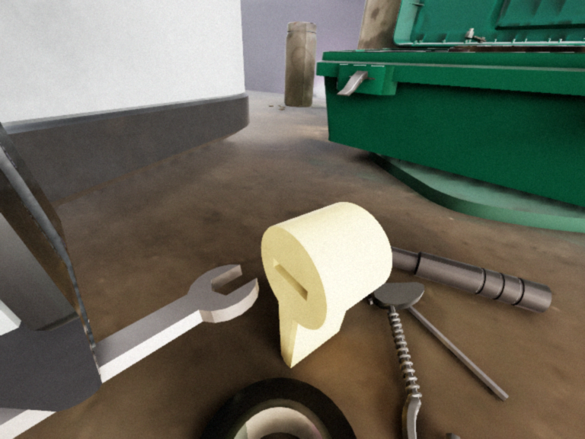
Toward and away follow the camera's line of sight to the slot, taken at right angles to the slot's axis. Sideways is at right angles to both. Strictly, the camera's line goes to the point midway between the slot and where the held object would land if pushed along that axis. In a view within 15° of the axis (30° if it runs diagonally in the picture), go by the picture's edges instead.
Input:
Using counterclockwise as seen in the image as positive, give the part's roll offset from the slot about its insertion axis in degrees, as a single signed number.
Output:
10
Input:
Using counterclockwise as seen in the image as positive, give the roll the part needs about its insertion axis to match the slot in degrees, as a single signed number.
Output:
-10
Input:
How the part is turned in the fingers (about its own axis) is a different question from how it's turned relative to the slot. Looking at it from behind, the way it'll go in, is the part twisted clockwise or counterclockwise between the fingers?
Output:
counterclockwise
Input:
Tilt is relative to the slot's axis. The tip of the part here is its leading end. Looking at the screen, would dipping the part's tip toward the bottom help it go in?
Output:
Yes
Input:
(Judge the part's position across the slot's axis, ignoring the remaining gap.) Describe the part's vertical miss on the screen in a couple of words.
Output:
Too far up
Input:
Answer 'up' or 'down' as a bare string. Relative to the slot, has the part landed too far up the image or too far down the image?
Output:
up
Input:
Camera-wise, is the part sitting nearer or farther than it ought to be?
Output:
nearer
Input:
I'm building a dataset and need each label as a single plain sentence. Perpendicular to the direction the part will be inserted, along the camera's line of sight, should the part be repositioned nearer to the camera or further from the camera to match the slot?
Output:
It should be repositioned further from the camera.
